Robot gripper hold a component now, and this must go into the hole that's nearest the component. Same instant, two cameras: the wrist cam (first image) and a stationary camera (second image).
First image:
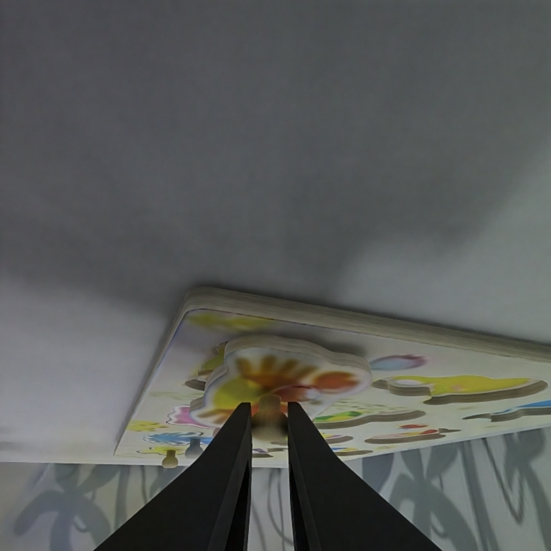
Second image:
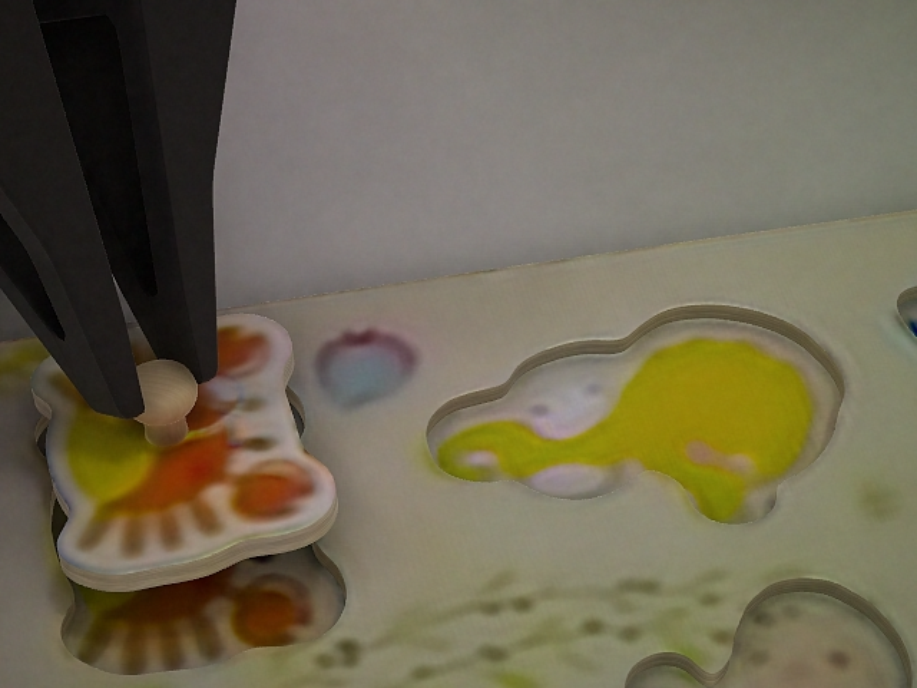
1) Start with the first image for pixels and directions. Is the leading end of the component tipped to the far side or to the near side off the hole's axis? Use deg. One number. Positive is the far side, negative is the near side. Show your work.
Leading end at [274, 388]
10 mm back along its center line: [273, 421]
If it were straight, that would be at [274, 422]
The difference has a component of 1.1 px to the near side
At about 0.6 px/mm, that's 1.1 / 0.6 = 1.8 mm
Its tail end leans asin(1.8 / 10) = 10° that way, so its leading end points to the far side
=> 10
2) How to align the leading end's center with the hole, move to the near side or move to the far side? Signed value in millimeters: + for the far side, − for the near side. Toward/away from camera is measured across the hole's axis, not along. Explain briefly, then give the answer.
The first image: leading end at [274, 388], hole at [264, 373]
The second image: leading end at [182, 451], hole at [188, 513]
Let g be the gap along the axis, d the offset away from the first image's camera, and s the offset to the right in the first image
s ≈ 3.0 mm
In the first image it looks 4.5 mm out along the axis: 0.96 g + 0.28 d = 4.5
In the second image it looks 9.8 mm out along the axis: 0.63 g - 0.68 d + 0.38 s = 9.8
Solving: g = 6.6 mm, d = -6.6 mm
=> 6.6
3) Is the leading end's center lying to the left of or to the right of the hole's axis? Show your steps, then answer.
Leading end at [274, 388], hole at [264, 373]
Gap along the axis ≈ 6.6 mm
Pushed straight in, it lands at [273, 368]
Its miss has a component of 9.3 px right
Scale that way ≈ 3.05 px/mm
Offset = 9.3 / 3.05 = 3.0 mm
=> right
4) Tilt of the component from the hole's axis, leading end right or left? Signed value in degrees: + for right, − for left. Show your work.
Leading end at [274, 388]
10 mm back along its center line: [273, 421]
If it were straight, that would be at [274, 422]
The difference has a component of 0.4 px left
At about 3.38 px/mm, that's 0.4 / 3.38 = 0.1 mm
Its tail end leans asin(0.1 / 10) = 1° that way, so its leading end points right
=> 1
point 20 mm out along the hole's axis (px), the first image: [264, 438]
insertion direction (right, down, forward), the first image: [-0.01, -0.86, 0.51]
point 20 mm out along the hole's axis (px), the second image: [184, 431]
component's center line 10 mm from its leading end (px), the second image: [173, 404]
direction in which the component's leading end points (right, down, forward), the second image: [0.07, 0.77, 0.63]
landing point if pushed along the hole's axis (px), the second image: [183, 478]
